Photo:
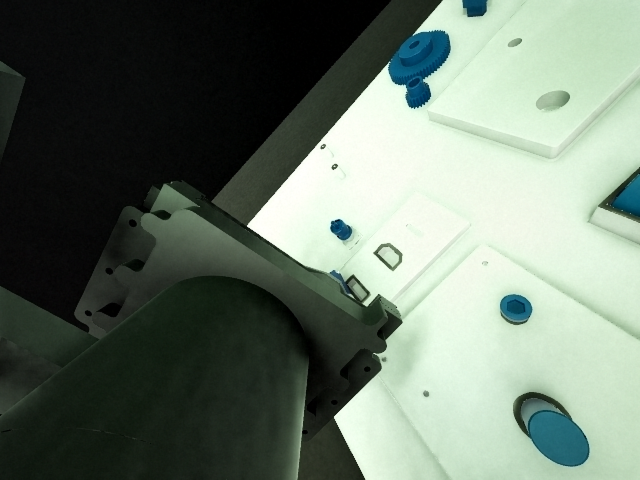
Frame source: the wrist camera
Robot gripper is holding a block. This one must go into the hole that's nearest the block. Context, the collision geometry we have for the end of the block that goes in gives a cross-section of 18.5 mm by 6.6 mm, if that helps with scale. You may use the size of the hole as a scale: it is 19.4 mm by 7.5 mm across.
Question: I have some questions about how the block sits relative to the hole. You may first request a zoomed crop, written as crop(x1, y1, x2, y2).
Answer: crop(300, 250, 400, 350)
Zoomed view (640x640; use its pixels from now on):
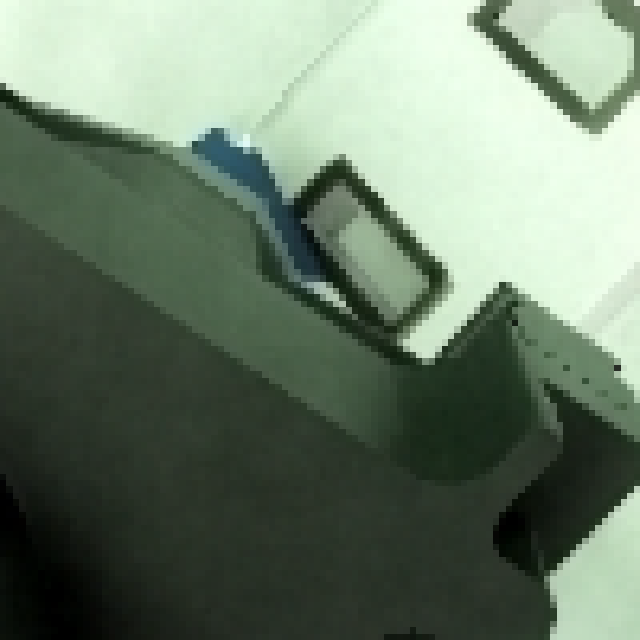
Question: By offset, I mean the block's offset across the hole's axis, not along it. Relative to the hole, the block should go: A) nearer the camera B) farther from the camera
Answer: A
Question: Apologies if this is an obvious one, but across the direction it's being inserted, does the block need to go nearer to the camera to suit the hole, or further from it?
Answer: nearer
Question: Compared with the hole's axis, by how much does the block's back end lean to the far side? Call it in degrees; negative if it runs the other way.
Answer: -5
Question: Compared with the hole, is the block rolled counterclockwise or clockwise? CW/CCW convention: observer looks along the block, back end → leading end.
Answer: clockwise
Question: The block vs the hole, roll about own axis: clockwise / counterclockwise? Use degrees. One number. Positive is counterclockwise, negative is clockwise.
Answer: -16
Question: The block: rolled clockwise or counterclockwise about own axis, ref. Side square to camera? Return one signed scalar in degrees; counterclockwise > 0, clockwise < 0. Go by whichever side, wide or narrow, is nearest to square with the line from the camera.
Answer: +32
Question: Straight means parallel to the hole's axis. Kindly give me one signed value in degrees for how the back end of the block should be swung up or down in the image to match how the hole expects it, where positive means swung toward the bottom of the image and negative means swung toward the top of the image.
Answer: -12°
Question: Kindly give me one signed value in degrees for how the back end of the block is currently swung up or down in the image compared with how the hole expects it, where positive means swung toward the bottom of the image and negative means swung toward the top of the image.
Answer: +12°
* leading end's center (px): [271, 226]
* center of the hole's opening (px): [362, 249]
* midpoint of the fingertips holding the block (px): [185, 215]
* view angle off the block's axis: 30°
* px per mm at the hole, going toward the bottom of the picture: 8.0
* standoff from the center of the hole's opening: 0.0064 m
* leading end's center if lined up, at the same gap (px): [340, 237]
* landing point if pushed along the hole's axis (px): [295, 238]
